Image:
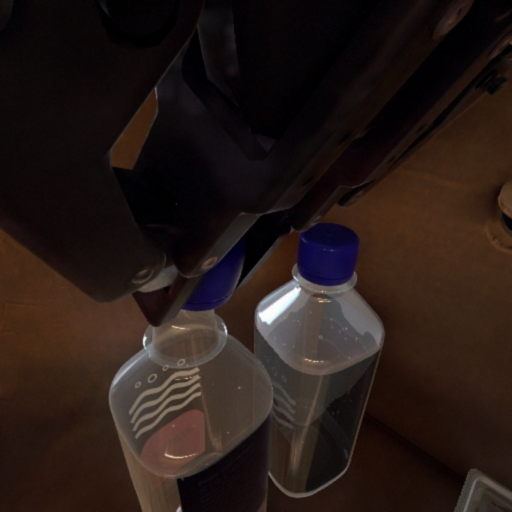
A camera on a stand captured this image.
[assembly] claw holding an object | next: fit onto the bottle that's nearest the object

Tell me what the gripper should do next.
Swing the object's top 11° to the left and 9° further from the camera, pivoting on its bottom. Shift the object 0.005 m to the left and 0.004 m further from the camera. Then slide it straight on.
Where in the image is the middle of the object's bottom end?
[193, 282]
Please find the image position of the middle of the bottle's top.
[181, 297]
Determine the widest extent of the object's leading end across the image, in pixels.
82 px
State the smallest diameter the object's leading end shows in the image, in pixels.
55 px
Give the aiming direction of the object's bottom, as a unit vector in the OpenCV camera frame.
[-0.23, 0.78, 0.58]
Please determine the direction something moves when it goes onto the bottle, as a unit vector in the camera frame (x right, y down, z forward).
[-0.02, 0.86, 0.50]
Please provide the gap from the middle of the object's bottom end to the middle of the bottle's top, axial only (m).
0.009 m
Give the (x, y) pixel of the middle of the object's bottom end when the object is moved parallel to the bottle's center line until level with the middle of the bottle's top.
[195, 302]
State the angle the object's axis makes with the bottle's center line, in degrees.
14°
